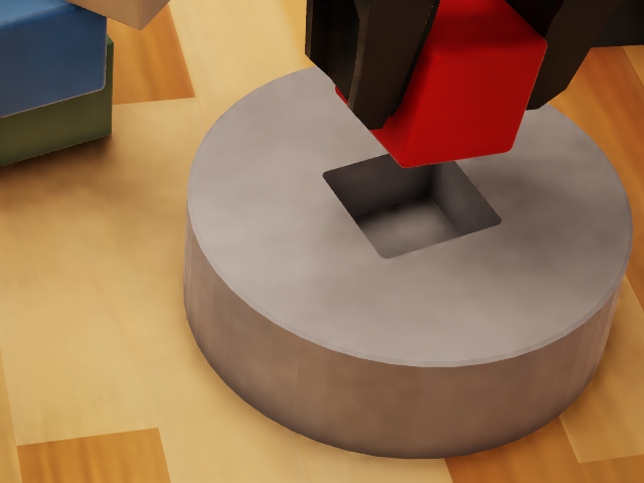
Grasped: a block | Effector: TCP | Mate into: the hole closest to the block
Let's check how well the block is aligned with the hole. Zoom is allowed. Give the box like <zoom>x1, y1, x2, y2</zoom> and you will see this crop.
<zoom>244, 0, 644, 400</zoom>
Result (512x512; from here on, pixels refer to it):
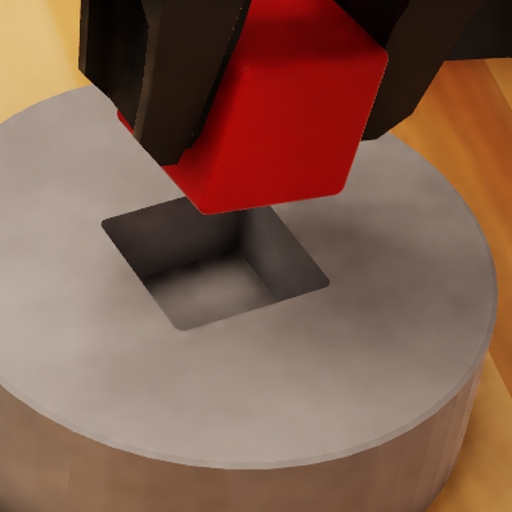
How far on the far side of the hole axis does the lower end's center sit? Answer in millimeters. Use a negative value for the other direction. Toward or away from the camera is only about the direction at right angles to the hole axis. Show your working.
Lower end at (227, 157), hole at (214, 252)
Gap along the axis ≈ 21.8 mm
Pushed straight in, it lands at (212, 251)
Its miss has a component of 0.8 px away from the camera
Scale that way ≈ 3.86 px/mm
Offset = 0.8 / 3.86 = 0.2 mm
Final answer: 0.2
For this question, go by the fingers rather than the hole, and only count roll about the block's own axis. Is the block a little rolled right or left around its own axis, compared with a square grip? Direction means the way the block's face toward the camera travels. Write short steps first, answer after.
Across its lower end, its midline runs from (155, 168) to (297, 147)
Square in the fingers, that would run from (153, 165) to (299, 150)
So it's rolled about 3° right
Final answer: right
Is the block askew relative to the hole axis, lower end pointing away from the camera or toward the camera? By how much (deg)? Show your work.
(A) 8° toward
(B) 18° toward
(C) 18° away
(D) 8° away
If it were straight, the block would be seen about 50° from end-on
It's seen about 58° from end-on
Its upper end leans 58 - 50 = 8° away from the camera, so its lower end points toward the camera
Final answer: A
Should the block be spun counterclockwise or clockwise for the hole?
Clockwise
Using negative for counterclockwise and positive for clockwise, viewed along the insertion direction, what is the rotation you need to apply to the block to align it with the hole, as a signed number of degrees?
+2°
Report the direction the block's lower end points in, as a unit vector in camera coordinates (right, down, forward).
[-0.22, 0.78, 0.59]
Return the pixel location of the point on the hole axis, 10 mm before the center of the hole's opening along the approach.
(221, 210)
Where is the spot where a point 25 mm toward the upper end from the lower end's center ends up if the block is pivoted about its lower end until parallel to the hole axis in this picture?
(245, 41)
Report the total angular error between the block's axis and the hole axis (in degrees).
11°
